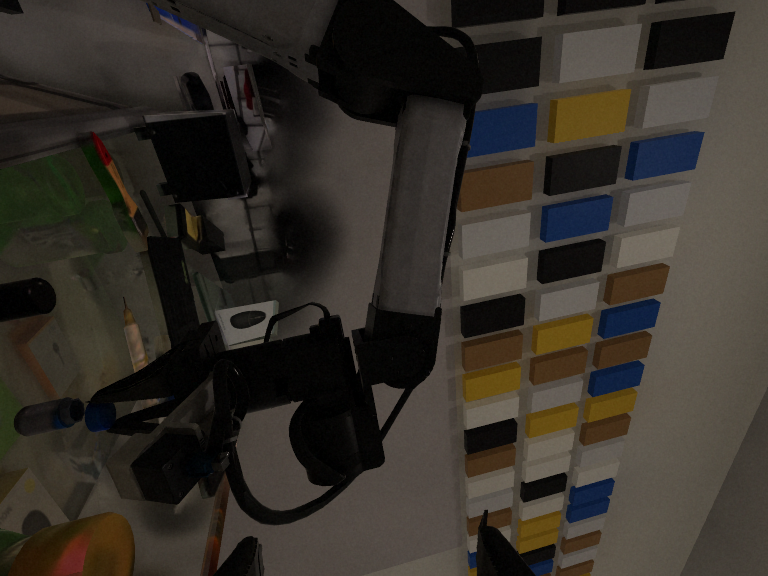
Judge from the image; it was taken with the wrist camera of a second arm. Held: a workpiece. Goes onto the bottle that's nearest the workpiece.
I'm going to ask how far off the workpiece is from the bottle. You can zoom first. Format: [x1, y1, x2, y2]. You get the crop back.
[30, 370, 130, 470]
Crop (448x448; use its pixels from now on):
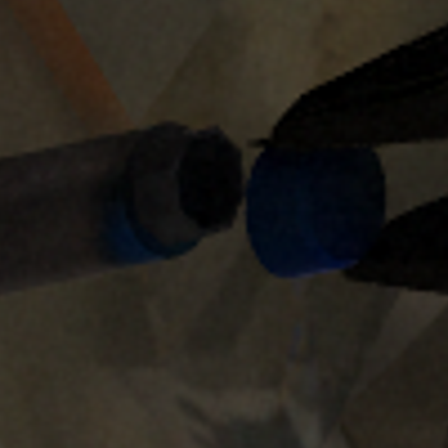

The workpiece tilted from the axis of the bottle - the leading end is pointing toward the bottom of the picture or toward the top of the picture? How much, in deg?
1 deg up

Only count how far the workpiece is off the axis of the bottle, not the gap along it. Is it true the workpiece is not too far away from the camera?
Yes

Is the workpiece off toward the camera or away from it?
toward
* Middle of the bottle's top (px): [209, 181]
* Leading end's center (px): [291, 206]
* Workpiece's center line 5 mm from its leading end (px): [320, 200]
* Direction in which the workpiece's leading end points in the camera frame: [-0.98, 0.18, -0.12]
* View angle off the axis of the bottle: 57 deg
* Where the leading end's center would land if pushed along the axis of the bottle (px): [194, 228]
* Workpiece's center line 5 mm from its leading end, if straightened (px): [320, 199]
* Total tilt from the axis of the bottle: 1 deg
